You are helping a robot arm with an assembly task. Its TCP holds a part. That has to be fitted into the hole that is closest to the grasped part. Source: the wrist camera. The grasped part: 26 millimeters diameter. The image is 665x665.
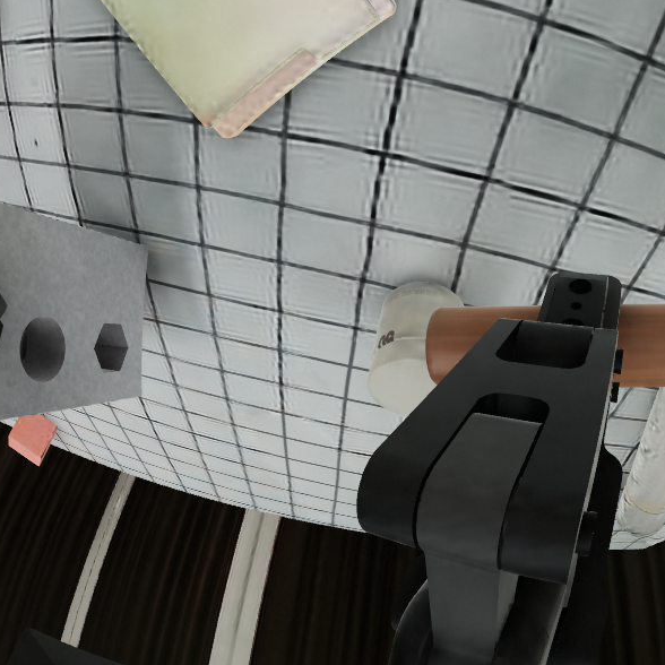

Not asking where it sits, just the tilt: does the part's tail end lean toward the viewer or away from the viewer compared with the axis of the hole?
toward
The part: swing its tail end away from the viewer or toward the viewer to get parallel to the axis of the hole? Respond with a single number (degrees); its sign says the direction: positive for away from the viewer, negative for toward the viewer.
13
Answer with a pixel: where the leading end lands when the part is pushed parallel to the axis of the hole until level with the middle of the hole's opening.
[48, 322]
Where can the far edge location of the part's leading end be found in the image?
[445, 347]
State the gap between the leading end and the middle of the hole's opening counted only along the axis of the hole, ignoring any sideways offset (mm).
178.9
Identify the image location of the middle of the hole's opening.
[43, 349]
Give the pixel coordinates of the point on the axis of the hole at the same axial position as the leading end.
[433, 384]
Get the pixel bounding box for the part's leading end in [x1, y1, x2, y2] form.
[423, 307, 445, 384]
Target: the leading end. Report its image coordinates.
[435, 346]
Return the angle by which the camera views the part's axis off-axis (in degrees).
73
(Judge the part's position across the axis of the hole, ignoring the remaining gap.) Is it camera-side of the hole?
No.
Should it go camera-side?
Yes.
